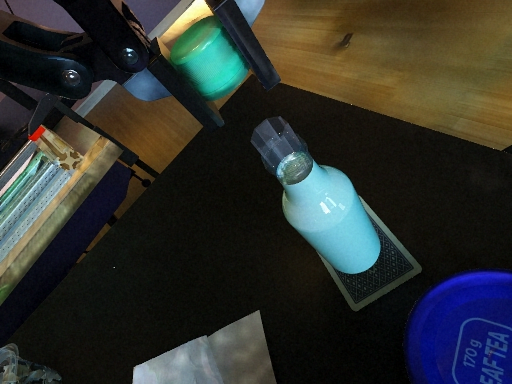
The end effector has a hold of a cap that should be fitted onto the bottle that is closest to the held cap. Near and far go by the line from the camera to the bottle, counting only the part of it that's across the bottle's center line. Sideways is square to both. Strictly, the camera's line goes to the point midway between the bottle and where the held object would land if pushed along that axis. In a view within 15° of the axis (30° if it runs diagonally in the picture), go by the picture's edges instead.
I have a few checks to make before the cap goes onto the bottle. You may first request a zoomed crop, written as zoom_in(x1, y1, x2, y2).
zoom_in(150, 0, 330, 180)
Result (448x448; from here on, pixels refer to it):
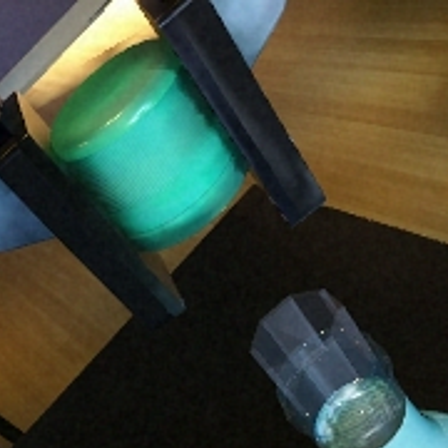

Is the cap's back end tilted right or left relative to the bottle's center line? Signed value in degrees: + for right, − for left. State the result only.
0

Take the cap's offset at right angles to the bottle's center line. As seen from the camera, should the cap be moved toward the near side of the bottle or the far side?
near

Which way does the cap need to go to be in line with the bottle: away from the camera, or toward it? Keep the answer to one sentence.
It needs to go toward the camera.

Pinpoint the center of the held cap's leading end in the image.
(185, 196)

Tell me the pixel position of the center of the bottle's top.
(295, 329)

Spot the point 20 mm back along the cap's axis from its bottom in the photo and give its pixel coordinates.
(109, 93)

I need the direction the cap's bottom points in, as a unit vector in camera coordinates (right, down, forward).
[0.50, 0.50, 0.71]

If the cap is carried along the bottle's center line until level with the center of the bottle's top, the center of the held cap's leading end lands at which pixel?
(277, 319)
